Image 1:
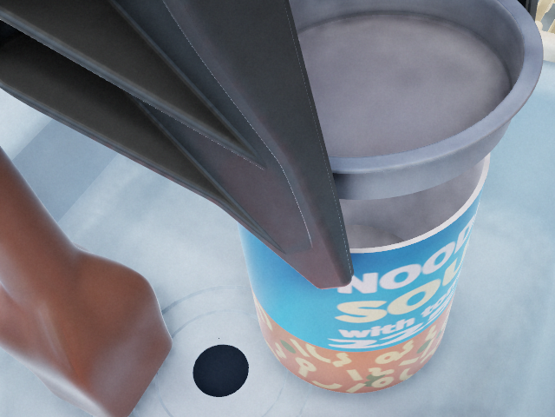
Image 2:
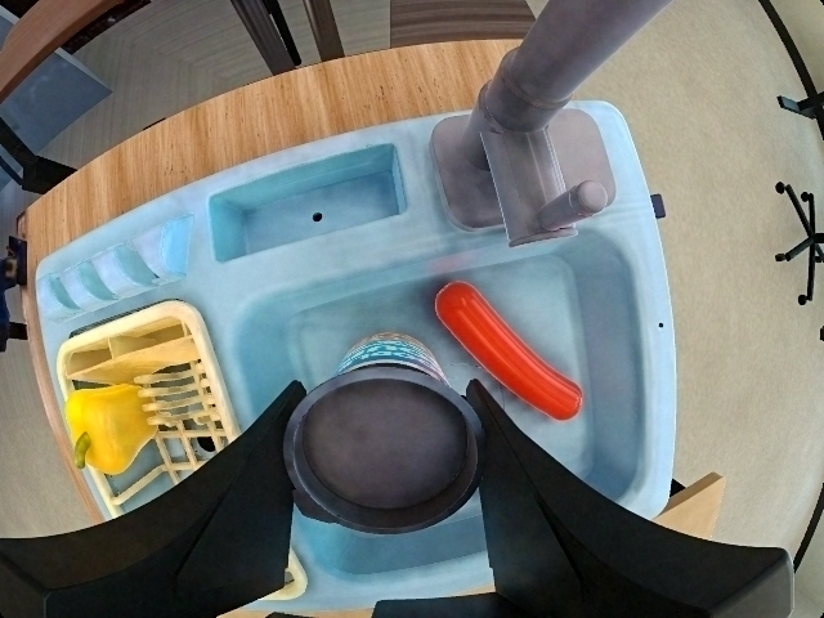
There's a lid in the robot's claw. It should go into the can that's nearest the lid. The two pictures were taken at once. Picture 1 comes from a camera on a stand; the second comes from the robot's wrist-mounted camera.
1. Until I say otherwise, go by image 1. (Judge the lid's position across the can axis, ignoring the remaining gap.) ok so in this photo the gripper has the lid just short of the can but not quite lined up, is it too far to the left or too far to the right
too far to the right
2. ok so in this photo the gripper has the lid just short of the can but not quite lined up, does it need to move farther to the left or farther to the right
farther to the left
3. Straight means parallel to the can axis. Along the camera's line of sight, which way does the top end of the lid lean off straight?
Away from the camera
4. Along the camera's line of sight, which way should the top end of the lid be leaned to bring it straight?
Toward the camera
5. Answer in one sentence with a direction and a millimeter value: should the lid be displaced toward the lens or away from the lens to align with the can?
It should be displaced 1.5 mm away from the lens.
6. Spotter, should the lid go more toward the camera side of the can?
No
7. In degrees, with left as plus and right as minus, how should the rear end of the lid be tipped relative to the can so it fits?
-5°
